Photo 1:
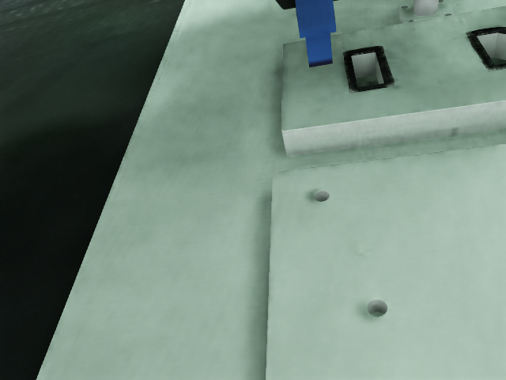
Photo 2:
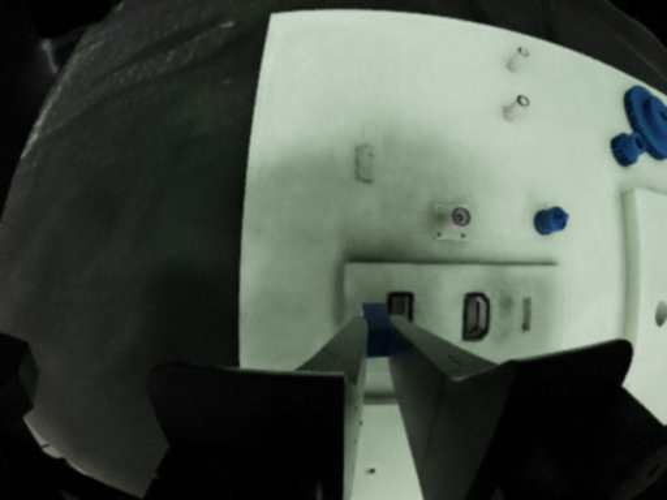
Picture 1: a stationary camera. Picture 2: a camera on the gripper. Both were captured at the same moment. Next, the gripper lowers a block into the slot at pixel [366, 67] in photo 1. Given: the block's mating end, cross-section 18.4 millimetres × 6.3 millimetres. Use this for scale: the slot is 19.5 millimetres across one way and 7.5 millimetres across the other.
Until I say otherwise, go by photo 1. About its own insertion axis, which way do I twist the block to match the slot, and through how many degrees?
Clockwise, through 2.8 degrees.
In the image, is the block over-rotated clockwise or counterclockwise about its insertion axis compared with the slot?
counterclockwise
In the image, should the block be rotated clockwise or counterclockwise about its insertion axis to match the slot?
clockwise
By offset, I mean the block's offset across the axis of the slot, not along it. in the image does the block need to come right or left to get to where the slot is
right
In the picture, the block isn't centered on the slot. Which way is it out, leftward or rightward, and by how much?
Leftward, 13.3 mm
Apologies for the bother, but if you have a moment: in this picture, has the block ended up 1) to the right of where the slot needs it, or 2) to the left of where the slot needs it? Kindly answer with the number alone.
2
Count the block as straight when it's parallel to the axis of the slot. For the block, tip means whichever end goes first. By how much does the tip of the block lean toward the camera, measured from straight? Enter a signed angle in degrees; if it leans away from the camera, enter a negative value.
-6.2°
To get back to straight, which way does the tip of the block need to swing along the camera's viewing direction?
Toward the camera
